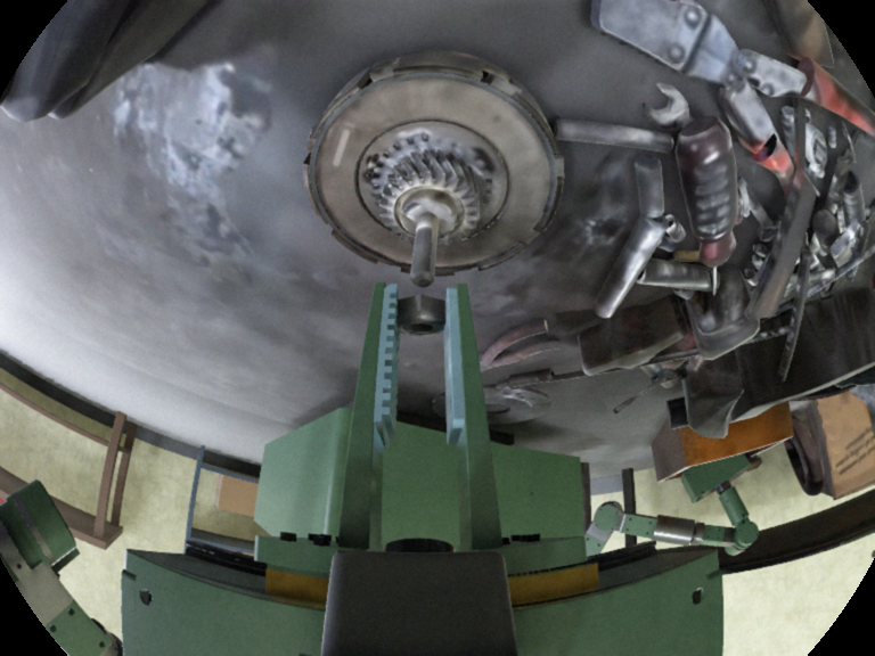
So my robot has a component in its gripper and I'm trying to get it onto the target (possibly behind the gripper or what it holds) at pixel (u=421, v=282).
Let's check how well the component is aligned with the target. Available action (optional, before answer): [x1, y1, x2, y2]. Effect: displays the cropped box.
[350, 270, 470, 390]
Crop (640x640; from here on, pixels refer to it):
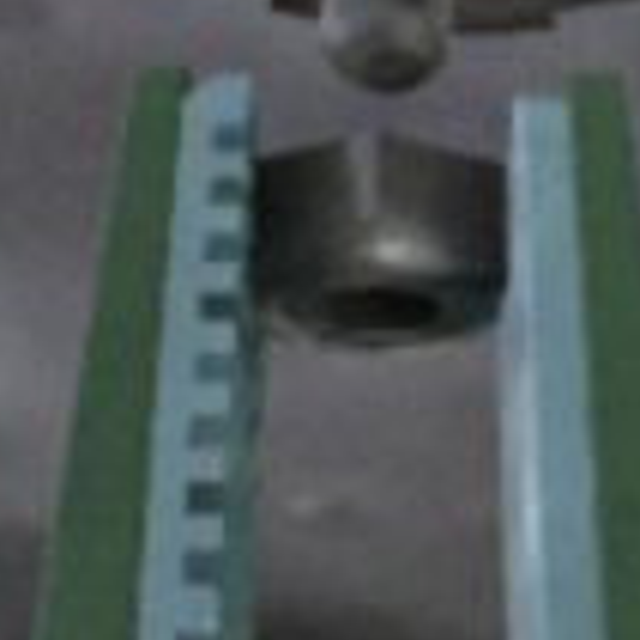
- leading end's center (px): [376, 194]
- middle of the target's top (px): [381, 64]
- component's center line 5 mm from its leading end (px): [375, 266]
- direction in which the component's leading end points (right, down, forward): [-0.01, -0.94, 0.33]
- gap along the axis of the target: 11.2 mm

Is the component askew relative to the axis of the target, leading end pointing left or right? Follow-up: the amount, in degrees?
left, 4°

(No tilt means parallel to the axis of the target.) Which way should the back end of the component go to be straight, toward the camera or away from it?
Toward the camera, by 11°.
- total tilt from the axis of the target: 12°
